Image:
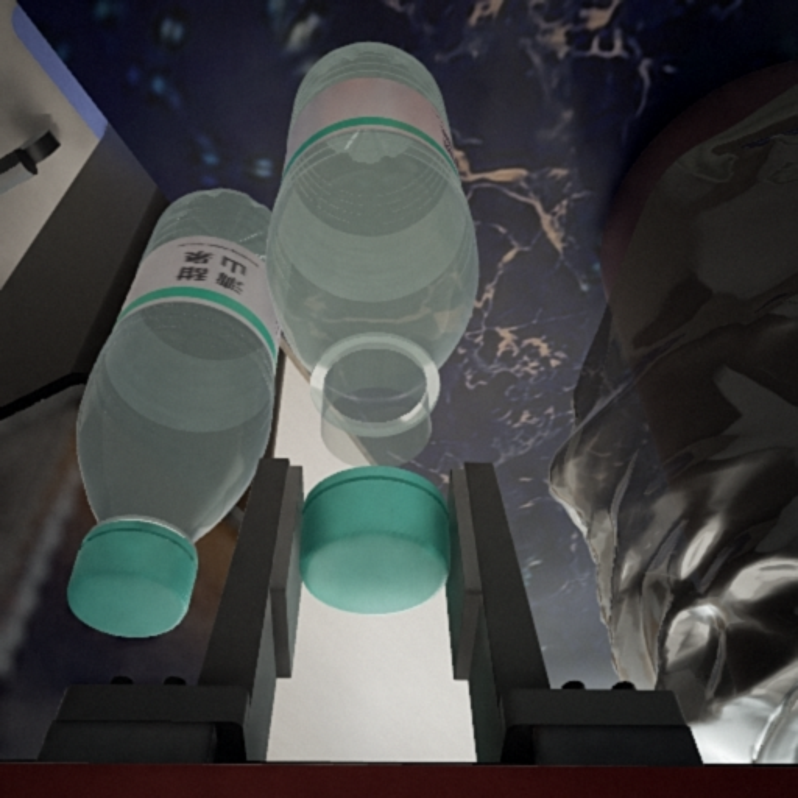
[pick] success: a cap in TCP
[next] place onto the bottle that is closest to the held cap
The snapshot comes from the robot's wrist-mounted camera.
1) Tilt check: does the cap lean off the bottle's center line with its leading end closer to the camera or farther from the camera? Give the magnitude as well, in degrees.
closer, 3°
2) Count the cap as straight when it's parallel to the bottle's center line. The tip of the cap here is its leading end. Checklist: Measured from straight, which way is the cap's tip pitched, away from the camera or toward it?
The tip is pitched 3° toward the camera.
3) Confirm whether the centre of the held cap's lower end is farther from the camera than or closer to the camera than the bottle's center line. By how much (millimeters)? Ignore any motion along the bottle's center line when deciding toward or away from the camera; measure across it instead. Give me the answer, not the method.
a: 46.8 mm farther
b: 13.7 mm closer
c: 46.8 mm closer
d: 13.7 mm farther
d
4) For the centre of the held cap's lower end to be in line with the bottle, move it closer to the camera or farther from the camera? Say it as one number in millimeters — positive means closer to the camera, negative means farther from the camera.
13.7
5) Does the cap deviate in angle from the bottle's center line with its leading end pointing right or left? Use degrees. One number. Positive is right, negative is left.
1
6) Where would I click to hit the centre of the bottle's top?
x=375, y=390
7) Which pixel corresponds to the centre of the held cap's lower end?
x=375, y=515
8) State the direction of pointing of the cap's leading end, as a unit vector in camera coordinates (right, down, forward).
[-0.02, -0.68, 0.74]
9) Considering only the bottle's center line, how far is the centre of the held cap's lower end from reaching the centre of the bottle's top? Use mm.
28.2 mm
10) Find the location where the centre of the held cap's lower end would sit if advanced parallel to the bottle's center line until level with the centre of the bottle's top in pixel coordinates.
x=373, y=431
